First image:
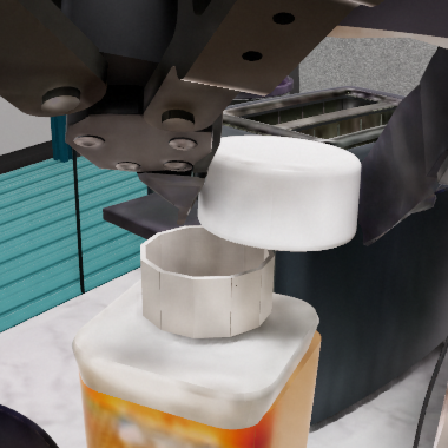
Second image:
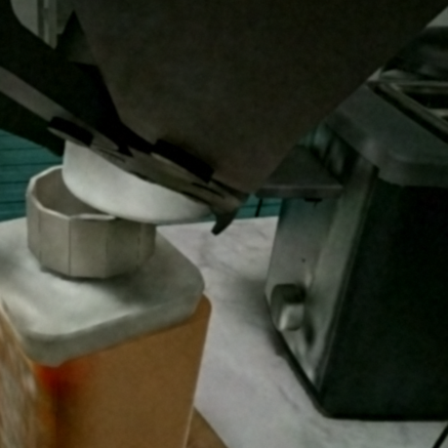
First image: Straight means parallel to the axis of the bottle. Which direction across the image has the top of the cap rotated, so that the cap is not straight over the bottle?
Right
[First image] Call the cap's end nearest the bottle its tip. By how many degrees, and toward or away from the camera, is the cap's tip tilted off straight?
4 degrees, toward the camera.
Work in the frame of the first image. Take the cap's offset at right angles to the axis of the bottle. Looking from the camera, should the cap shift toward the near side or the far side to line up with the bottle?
Far side
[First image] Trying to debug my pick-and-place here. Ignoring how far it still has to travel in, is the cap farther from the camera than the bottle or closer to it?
Closer
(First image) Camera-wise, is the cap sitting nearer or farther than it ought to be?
nearer
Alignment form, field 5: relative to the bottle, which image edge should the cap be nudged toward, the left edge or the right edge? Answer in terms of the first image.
Left edge
